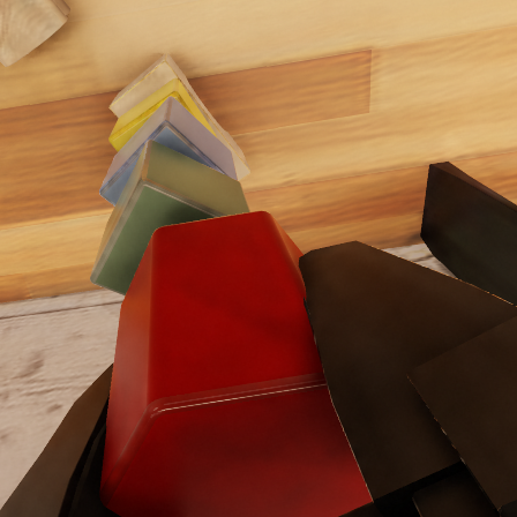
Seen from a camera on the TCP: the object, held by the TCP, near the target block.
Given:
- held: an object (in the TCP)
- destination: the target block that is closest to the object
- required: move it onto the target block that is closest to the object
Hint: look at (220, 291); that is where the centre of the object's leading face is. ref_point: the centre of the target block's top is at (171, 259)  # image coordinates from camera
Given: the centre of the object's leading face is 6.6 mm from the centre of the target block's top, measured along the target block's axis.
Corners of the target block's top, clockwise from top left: (140, 176), (261, 232), (197, 327), (86, 284)
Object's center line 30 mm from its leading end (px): (249, 418)
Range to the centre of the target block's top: 9.4 cm
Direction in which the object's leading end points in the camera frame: [-0.07, -0.45, 0.89]
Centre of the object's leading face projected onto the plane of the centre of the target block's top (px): (217, 273)

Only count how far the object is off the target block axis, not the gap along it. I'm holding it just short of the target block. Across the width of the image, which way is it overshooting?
To the right.

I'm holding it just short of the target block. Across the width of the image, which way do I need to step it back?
To the left.

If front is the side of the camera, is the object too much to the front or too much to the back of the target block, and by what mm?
Too much to the back, 5.0 mm.

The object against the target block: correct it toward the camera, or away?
toward the camera

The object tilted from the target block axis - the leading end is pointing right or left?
Left

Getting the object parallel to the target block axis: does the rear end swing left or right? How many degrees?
Left, 2°

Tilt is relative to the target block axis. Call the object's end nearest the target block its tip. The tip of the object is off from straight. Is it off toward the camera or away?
toward

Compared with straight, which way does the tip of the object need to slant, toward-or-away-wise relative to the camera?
Away from the camera
